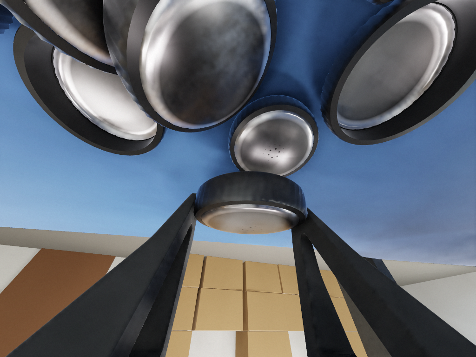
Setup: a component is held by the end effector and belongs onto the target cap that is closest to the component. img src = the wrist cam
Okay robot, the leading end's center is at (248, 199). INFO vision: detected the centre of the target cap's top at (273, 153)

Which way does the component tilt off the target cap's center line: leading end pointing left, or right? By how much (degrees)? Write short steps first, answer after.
Leading end at (248, 199)
10 mm back along its center line: (248, 216)
If it were straight, that would be at (249, 214)
The difference has a component of 1.8 px left
At about 1.9 px/mm, that's 1.8 / 1.9 = 0.9 mm
Its rear end leans asin(0.9 / 10) = 5° that way, so its leading end points right
Answer: right, 5°

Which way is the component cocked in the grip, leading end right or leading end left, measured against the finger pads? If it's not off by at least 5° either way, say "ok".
ok

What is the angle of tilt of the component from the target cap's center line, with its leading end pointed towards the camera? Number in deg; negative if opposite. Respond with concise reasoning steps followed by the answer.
If it were straight, the component would be seen about 52° from end-on
It's seen about 66° from end-on
Its rear end leans 66 - 52 = 14° farther from the camera, so its leading end points closer to the camera
Answer: 14

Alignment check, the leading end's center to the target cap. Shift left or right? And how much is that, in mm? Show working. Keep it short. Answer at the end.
Leading end at (248, 199), target cap at (273, 153)
Gap along the axis ≈ 25.1 mm
Pushed straight on, it lands at (247, 170)
Its miss has a component of 29.2 px left
Scale that way ≈ 1.56 px/mm
Offset = 29.2 / 1.56 = 18.7 mm
Answer: right, 18.7 mm

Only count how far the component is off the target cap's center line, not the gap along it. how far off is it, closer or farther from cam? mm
farther, 9.9 mm
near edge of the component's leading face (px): (236, 170)
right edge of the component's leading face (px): (303, 196)
